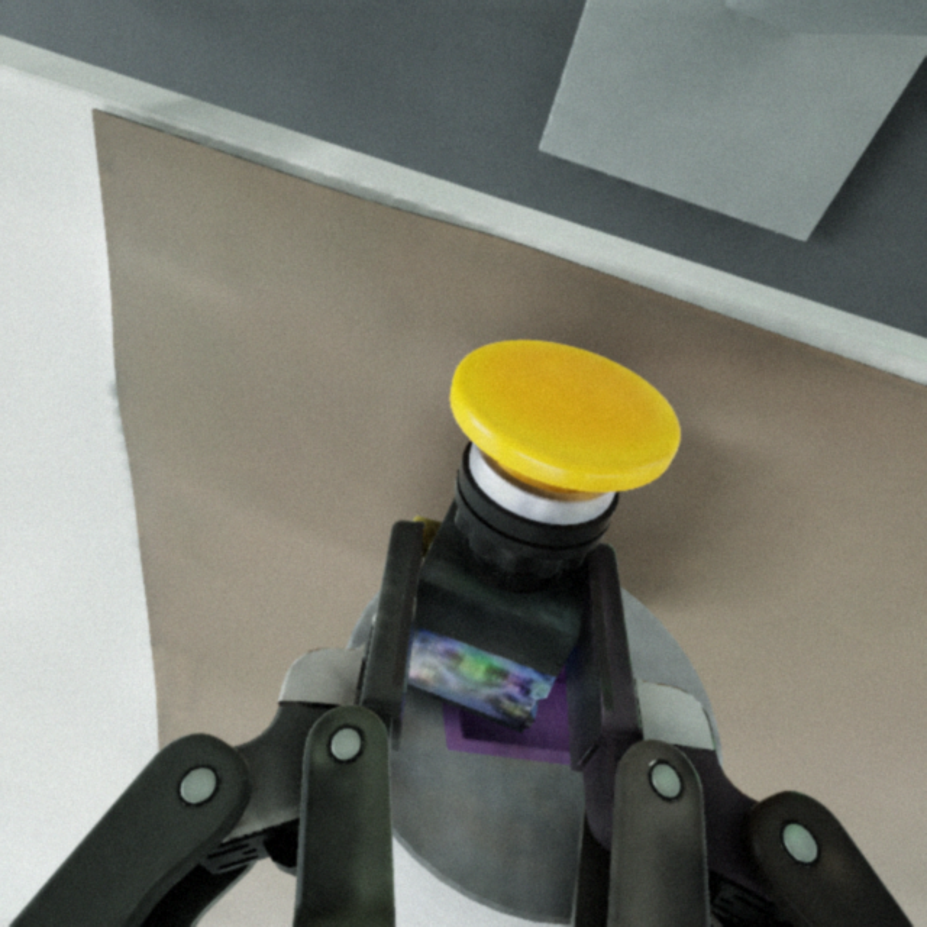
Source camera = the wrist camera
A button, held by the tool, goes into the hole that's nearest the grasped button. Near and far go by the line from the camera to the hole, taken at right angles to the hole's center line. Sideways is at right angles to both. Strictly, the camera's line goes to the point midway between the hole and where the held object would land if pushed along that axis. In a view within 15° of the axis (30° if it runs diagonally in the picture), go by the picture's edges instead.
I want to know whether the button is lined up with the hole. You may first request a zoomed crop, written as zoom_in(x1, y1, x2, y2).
zoom_in(230, 357, 800, 927)
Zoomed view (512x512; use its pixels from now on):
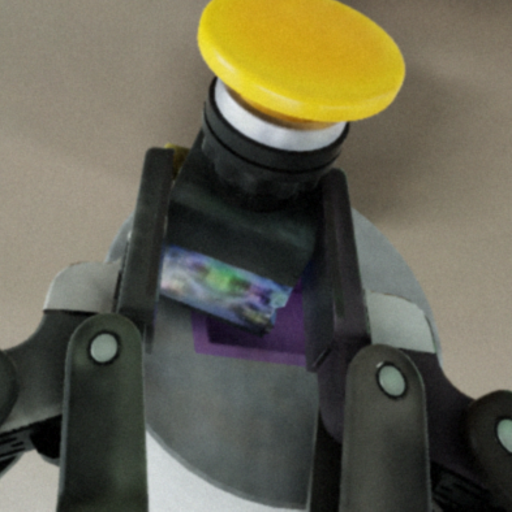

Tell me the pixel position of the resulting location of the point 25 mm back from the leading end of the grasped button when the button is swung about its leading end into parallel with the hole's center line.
(241, 213)

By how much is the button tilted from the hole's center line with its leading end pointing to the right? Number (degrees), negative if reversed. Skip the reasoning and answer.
0

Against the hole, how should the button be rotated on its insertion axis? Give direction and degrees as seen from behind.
Anticlockwise 15°

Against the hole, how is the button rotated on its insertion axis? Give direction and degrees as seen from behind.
Clockwise 15°

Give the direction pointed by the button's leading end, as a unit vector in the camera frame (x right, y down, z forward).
[-0.18, 0.77, 0.61]

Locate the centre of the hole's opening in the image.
(273, 293)

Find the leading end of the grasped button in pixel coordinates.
(220, 271)

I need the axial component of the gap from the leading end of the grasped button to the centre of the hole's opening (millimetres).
1.3 mm

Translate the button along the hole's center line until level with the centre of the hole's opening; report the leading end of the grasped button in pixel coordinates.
(219, 273)

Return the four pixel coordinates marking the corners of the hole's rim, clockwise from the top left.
(205, 236), (333, 255), (353, 361), (200, 341)

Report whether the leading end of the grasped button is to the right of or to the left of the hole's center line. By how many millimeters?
left, 15.4 mm

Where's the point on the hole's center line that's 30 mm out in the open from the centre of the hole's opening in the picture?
(307, 225)

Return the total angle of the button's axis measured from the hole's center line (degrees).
0 degrees
